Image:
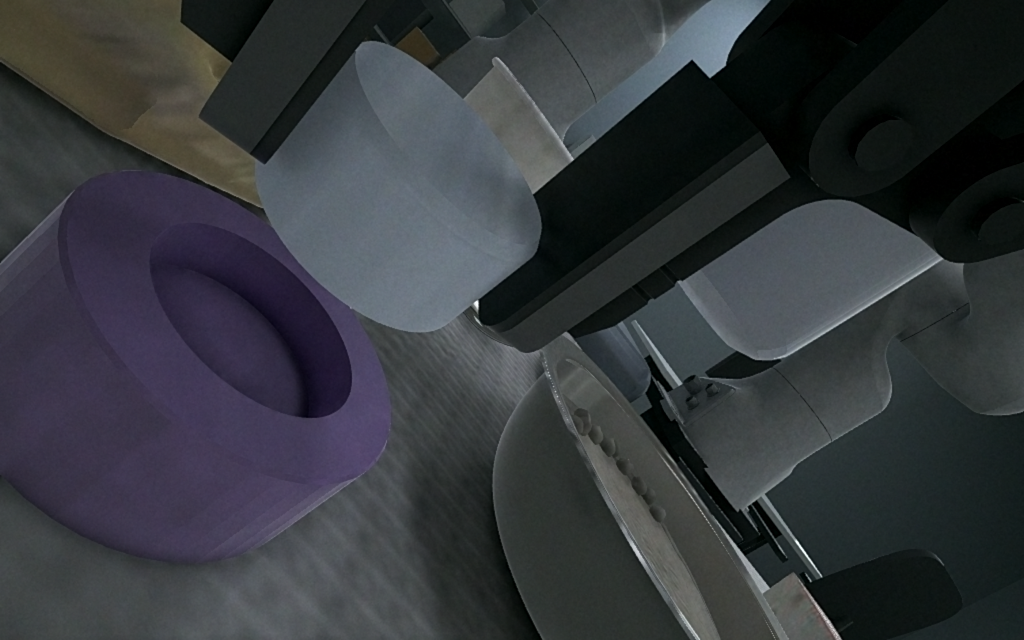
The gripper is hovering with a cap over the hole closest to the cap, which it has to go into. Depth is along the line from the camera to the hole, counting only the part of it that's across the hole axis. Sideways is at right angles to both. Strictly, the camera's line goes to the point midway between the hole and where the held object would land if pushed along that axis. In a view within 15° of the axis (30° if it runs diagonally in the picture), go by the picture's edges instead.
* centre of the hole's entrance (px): x=265, y=317
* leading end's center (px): x=371, y=229
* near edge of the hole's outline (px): x=206, y=366
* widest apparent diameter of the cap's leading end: 256 px
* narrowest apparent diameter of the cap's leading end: 127 px
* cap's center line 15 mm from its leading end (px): x=449, y=153
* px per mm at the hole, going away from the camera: 3.5
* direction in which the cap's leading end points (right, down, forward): [-0.73, 0.53, 0.43]
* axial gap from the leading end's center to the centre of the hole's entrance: 23 mm
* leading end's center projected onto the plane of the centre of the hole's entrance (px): x=246, y=333
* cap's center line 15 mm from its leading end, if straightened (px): x=460, y=155
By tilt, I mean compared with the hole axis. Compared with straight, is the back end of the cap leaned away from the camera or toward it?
Toward the camera
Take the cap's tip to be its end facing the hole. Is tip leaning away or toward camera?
away
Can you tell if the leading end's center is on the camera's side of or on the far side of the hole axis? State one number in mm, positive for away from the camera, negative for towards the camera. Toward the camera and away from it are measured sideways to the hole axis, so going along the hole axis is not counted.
-7
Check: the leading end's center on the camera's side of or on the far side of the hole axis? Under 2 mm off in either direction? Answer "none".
camera's side
